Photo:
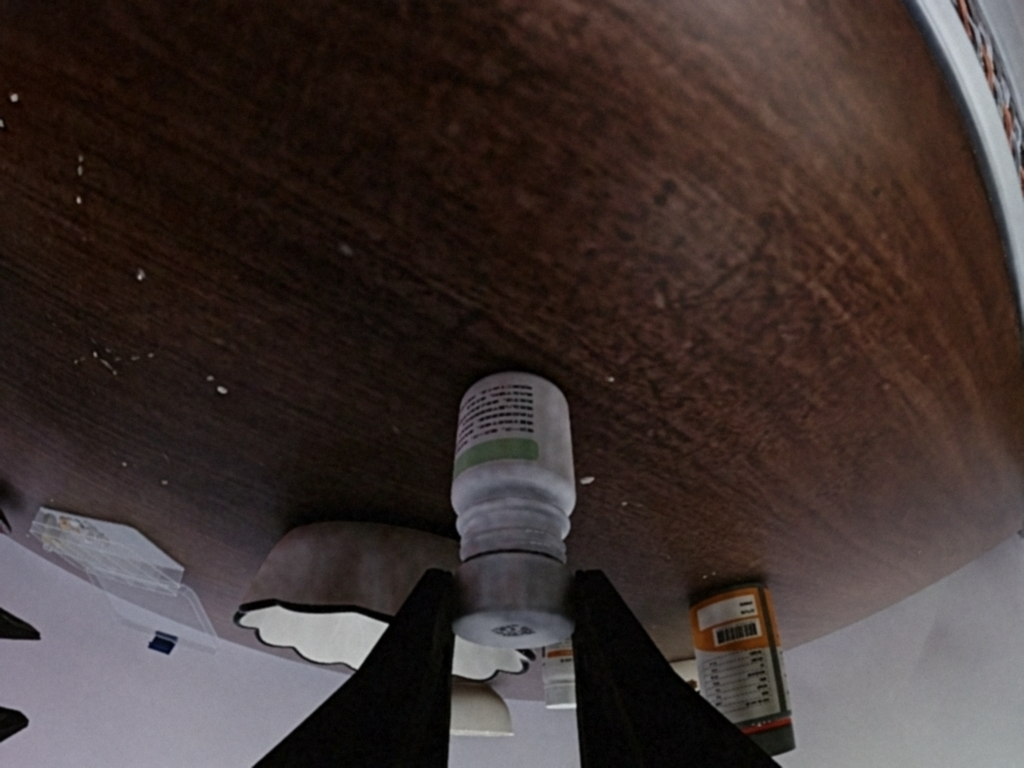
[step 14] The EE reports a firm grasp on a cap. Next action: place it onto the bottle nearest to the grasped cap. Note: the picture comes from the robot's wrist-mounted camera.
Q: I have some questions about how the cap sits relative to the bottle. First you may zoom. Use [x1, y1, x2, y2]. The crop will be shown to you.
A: [400, 520, 620, 740]
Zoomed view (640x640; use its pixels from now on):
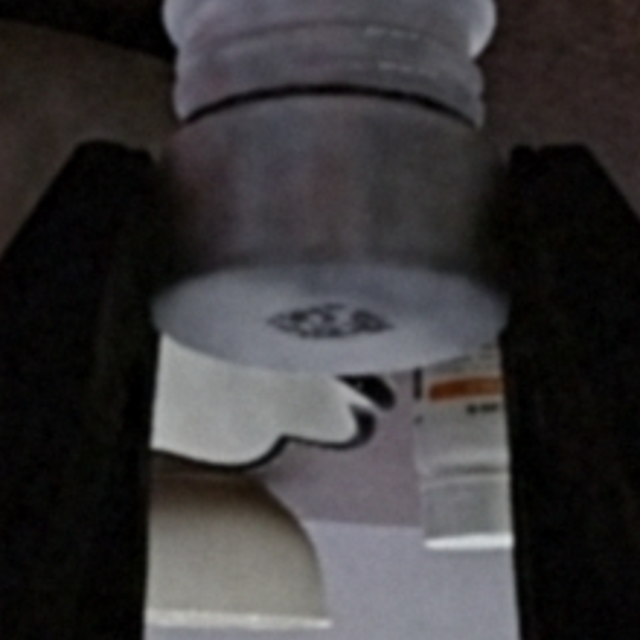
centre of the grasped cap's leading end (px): (330, 176)
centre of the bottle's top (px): (327, 152)
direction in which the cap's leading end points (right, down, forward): [0.00, -0.65, 0.76]
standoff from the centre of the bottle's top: 2.0 mm
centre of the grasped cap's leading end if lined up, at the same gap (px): (327, 177)
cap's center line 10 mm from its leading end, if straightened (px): (329, 305)
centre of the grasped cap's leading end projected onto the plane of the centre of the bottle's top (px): (330, 151)
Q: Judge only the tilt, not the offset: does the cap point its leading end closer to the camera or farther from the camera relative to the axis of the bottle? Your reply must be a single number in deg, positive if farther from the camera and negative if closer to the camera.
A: 5.1
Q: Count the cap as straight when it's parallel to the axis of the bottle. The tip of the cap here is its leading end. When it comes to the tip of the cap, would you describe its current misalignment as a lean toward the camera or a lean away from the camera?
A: Away
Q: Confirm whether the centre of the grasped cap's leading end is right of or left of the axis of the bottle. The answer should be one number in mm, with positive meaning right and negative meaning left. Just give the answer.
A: 0.2
